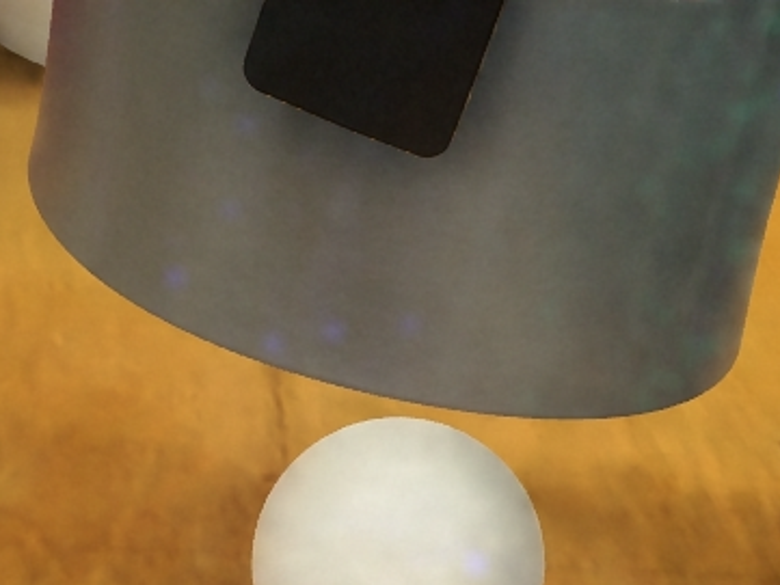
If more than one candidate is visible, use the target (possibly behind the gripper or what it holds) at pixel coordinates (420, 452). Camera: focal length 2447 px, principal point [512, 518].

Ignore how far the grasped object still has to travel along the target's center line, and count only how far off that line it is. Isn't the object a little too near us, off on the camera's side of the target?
Yes
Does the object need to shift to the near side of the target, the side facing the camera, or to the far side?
far
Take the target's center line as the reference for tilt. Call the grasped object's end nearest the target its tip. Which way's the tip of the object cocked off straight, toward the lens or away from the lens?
Toward
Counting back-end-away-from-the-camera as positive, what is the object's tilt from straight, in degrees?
12 degrees
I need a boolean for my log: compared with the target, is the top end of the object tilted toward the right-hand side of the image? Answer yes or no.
yes
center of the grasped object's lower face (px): [391, 241]
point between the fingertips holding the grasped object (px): [366, 99]
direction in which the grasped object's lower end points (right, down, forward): [-0.25, 0.86, 0.44]
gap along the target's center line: 32.1 mm
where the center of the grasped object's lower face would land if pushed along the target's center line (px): [355, 446]
